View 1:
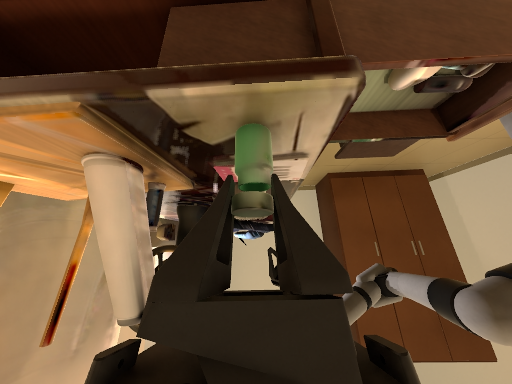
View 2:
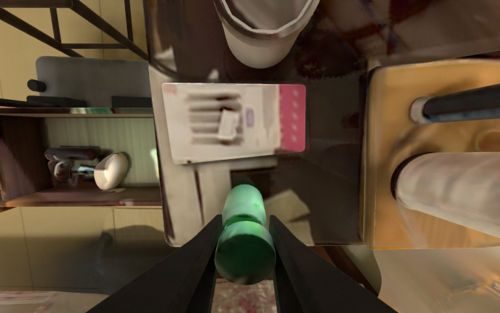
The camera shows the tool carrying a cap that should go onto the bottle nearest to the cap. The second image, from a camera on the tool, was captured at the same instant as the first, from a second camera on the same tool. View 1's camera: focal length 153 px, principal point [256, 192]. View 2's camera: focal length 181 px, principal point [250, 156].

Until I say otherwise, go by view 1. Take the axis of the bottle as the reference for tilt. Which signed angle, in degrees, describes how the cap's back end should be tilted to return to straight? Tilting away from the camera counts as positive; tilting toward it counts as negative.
+5°
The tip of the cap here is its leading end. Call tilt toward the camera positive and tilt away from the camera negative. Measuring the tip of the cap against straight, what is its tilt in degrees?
-5°
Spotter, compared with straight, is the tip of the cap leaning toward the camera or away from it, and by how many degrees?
Away from the camera, 5°
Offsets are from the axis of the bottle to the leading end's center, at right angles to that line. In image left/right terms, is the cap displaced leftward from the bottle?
Yes
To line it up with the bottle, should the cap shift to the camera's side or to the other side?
the other side
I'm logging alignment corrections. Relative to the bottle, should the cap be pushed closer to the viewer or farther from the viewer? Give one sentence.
It should be pushed farther from the viewer.
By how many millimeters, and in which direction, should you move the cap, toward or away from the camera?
1.5 mm away from the camera
